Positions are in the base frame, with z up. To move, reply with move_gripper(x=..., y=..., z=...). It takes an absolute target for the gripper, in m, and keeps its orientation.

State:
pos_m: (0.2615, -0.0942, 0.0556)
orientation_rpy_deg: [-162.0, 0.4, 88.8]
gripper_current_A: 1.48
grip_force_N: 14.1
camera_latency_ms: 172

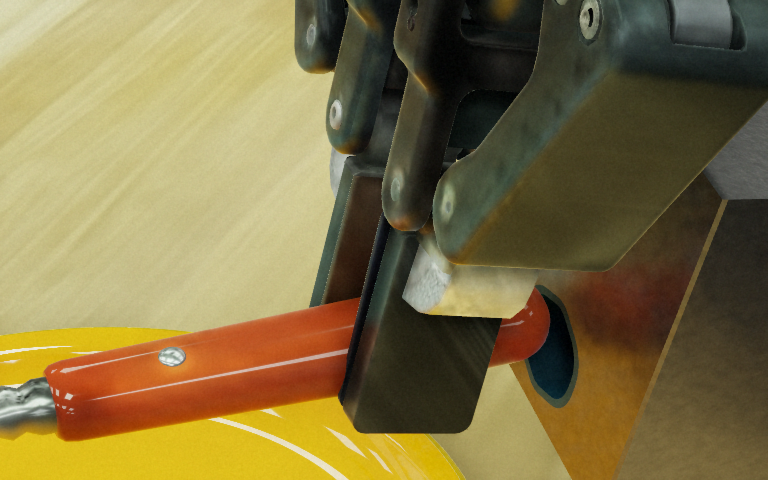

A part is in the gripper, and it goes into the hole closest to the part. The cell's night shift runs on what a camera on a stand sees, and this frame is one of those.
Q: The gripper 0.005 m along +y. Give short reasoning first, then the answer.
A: Now at (0.2615, -0.0942, 0.0556)
Move by (0.0000, 0.0050, 0.0000)
x: 0.2615 + 0.0000 = 0.2615
y: -0.0942 + 0.0050 = -0.0892
z: 0.0556 + 0.0000 = 0.0556
Final answer: move_gripper(x=0.2615, y=-0.0892, z=0.0556)
